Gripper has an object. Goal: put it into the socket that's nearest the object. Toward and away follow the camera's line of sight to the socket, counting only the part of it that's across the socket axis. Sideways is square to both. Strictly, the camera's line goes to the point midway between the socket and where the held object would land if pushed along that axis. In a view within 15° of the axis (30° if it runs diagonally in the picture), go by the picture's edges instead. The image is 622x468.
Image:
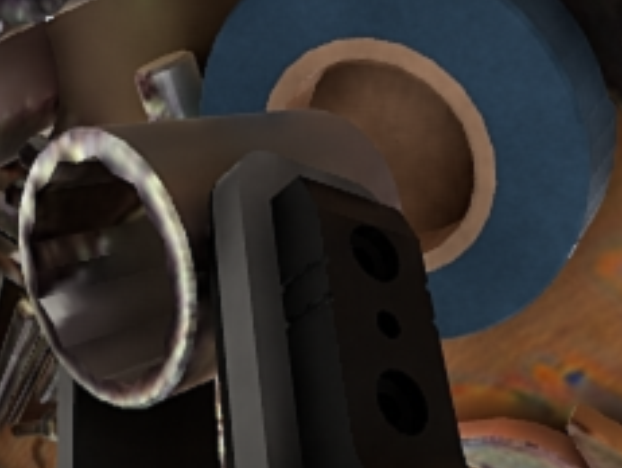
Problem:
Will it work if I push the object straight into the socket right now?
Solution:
No. Swing the object's rear end 18 degrees toward the bottom of the picture, pivoting on its leading end. Then slide it straight in.
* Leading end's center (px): [312, 218]
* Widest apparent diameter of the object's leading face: 217 px
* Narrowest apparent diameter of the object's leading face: 164 px
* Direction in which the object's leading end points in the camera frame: [0.71, -0.23, 0.66]
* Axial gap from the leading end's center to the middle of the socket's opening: 19 mm
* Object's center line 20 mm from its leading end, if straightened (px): [240, 281]
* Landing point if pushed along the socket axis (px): [368, 167]
